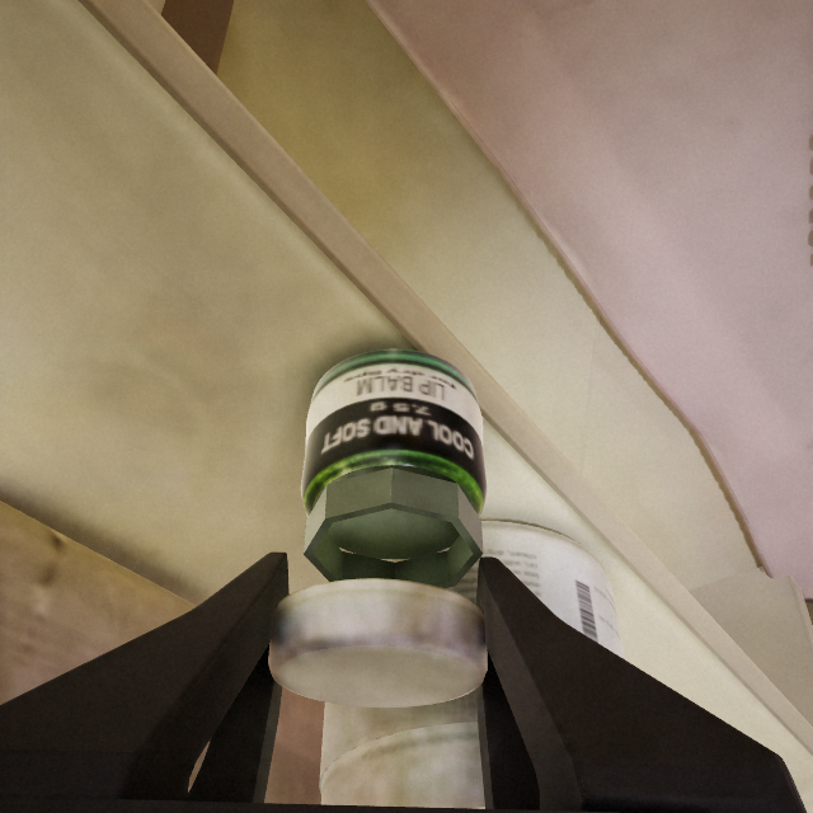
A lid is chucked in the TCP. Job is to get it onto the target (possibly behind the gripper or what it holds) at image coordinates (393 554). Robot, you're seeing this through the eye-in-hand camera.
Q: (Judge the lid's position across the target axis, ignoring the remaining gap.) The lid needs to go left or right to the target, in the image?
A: Right
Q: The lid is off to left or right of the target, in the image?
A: Left
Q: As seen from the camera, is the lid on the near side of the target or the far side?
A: far
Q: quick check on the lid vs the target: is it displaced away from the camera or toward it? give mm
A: away from the camera, 6 mm
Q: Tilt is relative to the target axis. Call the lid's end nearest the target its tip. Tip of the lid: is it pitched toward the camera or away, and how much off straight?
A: Toward, 7°
